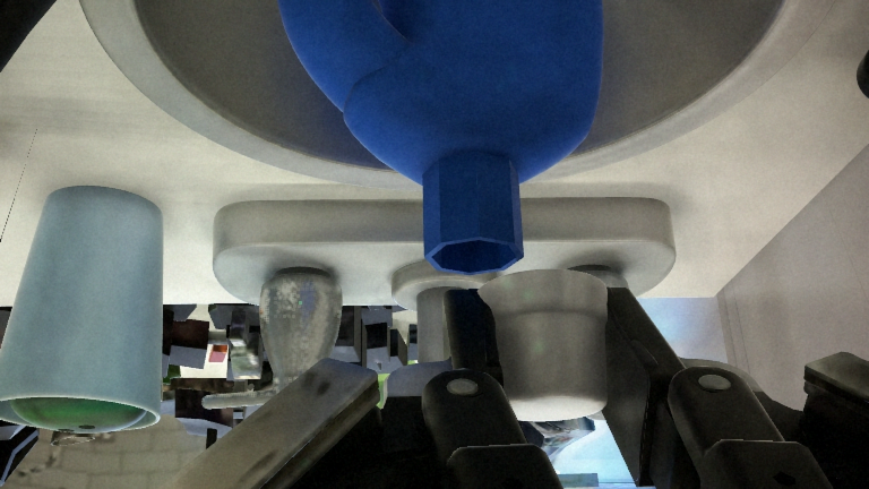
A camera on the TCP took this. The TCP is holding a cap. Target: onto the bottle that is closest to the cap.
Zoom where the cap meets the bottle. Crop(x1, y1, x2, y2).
crop(360, 79, 770, 489)
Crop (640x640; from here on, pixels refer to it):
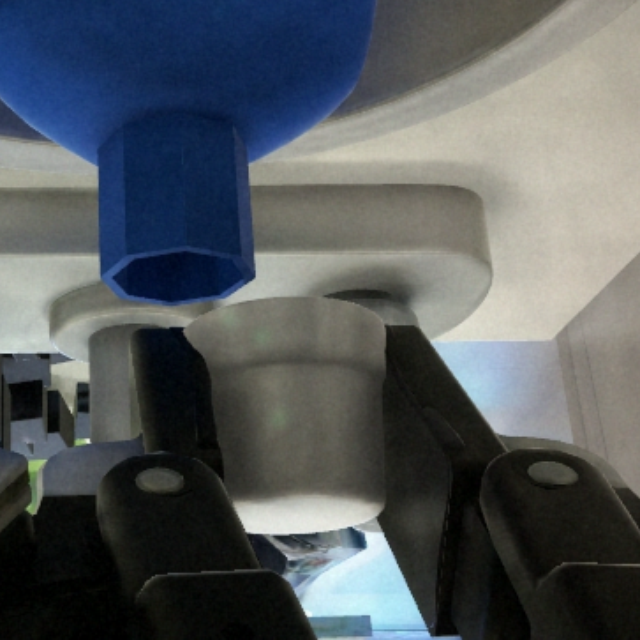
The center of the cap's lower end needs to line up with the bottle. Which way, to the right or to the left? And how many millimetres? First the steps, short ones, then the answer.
Leading end at (281, 333), bottle at (177, 278)
Gap along the axis ≈ 9.2 mm
Pushed straight on, it lands at (275, 265)
Its miss has a component of 98.7 px to the right
Scale that way ≈ 7.79 px/mm
Offset = 98.7 / 7.79 = 12.7 mm
Answer: left, 12.7 mm
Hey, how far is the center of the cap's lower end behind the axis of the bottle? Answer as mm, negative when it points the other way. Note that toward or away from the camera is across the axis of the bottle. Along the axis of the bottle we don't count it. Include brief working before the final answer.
Leading end at (281, 333), bottle at (177, 278)
Gap along the axis ≈ 9.2 mm
Pushed straight on, it lands at (275, 265)
Its miss has a component of 6.5 px toward the viewer
Scale that way ≈ 3.02 px/mm
Offset = 6.5 / 3.02 = 2.2 mm
Answer: -2.2
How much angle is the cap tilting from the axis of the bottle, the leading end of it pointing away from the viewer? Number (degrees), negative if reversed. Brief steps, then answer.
Leading end at (281, 333)
20 mm back along its center line: (292, 491)
If it were straight, that would be at (294, 491)
The difference has a component of 0.2 px toward the viewer
At about 2.02 px/mm, that's 0.2 / 2.02 = 0.1 mm
Its rear end leans asin(0.1 / 20) = 0° that way
Answer: 0
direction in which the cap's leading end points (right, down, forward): [-0.02, -0.91, 0.41]
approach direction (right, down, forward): [-0.03, -0.92, 0.40]
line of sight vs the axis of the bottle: 67 deg
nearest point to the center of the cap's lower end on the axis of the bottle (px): (181, 345)
